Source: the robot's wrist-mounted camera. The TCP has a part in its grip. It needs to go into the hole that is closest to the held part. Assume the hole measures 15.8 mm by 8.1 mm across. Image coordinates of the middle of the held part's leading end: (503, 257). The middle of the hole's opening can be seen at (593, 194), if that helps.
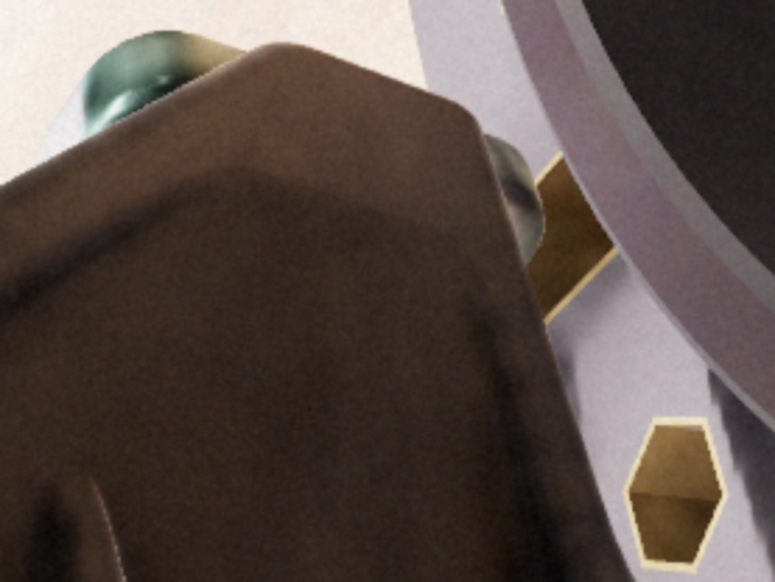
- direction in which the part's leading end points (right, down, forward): [0.78, 0.28, 0.55]
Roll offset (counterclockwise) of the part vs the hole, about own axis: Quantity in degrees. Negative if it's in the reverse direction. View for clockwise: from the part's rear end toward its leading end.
9
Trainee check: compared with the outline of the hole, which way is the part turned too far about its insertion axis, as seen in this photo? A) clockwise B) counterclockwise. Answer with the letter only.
B
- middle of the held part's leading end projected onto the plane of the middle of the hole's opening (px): (607, 276)
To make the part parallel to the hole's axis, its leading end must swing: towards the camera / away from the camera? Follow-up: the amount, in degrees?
towards, 2°
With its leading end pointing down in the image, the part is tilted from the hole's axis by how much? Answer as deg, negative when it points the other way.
6
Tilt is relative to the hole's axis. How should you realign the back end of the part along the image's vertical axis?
Tilt it down
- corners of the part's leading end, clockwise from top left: (547, 162), (569, 224), (459, 351), (441, 289)
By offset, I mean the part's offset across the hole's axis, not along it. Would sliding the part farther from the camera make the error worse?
No
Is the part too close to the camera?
Yes.
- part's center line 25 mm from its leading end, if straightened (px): (61, 179)
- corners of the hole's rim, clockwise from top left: (653, 55), (688, 170), (535, 328), (508, 215)
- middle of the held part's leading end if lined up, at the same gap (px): (491, 173)
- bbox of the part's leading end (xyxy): [441, 162, 569, 351]
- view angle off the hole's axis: 56°
